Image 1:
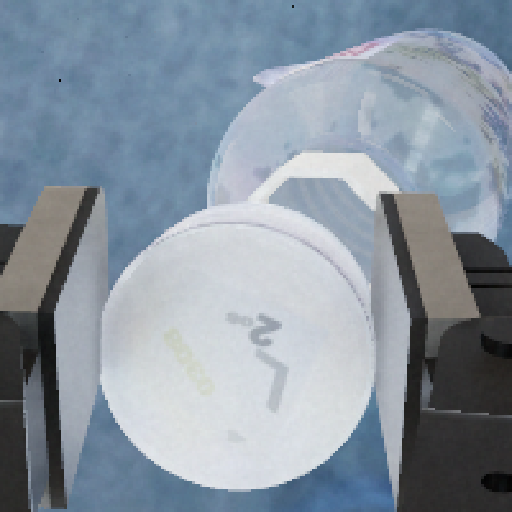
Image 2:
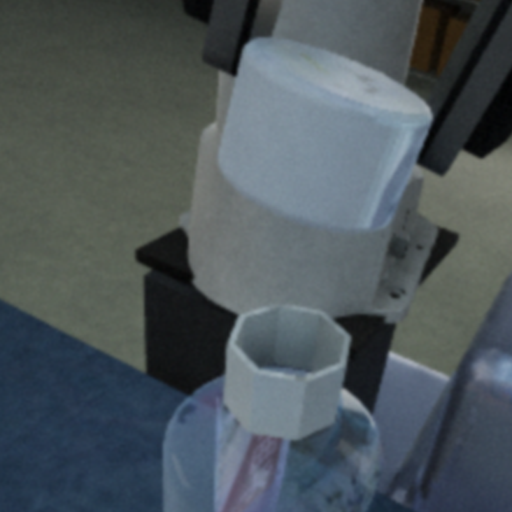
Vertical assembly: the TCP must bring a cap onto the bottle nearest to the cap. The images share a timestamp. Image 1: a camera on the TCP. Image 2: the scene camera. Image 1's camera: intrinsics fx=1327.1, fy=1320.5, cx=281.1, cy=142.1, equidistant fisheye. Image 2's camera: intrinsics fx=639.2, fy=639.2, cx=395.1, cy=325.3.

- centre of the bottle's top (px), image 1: (311, 248)
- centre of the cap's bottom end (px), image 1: (250, 324)
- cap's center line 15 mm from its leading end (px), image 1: (239, 348)
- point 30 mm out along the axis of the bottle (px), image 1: (267, 292)
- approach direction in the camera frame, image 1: [0.22, -0.13, 0.97]
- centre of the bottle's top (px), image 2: (290, 339)
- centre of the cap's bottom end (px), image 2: (306, 190)
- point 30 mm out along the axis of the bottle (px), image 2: (308, 217)
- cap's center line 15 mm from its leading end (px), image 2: (332, 111)
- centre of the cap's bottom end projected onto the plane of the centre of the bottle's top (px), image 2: (285, 345)
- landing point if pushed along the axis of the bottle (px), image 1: (307, 264)

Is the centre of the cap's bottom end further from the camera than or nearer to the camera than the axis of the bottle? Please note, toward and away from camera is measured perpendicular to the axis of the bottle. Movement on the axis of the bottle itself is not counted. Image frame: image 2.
nearer

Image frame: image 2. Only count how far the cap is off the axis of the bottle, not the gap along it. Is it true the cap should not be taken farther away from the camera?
No

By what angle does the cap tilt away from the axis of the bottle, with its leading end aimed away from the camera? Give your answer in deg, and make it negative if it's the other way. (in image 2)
-3

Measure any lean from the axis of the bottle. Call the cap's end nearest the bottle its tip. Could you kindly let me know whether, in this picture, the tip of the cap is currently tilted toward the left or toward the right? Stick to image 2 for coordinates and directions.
The tip is tilted toward the left.

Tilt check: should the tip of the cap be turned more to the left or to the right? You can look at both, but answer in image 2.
right

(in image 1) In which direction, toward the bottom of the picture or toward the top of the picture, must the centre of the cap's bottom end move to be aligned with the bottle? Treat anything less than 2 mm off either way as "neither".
up

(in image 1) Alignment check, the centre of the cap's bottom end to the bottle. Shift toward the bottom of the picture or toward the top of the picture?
up
